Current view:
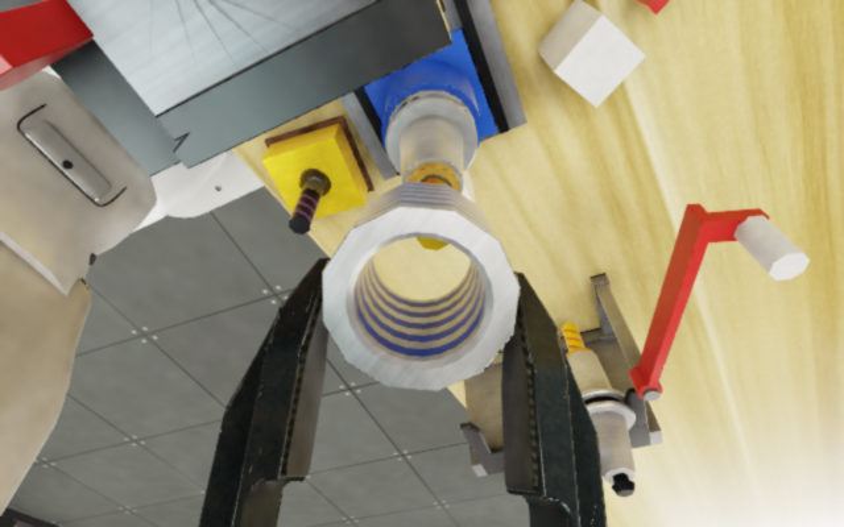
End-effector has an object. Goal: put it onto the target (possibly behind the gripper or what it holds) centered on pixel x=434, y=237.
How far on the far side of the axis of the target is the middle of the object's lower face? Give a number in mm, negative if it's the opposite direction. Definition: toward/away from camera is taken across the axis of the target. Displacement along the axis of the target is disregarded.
-0.3

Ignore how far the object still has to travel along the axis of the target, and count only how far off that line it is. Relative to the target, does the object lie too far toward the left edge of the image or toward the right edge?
It lies too far toward the left edge.

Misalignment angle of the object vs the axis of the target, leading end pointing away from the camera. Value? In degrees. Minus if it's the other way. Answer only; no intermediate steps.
21

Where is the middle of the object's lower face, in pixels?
(421, 253)

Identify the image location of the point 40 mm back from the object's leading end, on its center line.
(419, 298)

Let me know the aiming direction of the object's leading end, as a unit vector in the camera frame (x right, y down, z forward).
[0.01, -0.30, 0.96]

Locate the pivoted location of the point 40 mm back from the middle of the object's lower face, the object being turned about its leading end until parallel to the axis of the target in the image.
(421, 346)

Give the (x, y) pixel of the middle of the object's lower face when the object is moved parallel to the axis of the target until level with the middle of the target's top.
(422, 236)
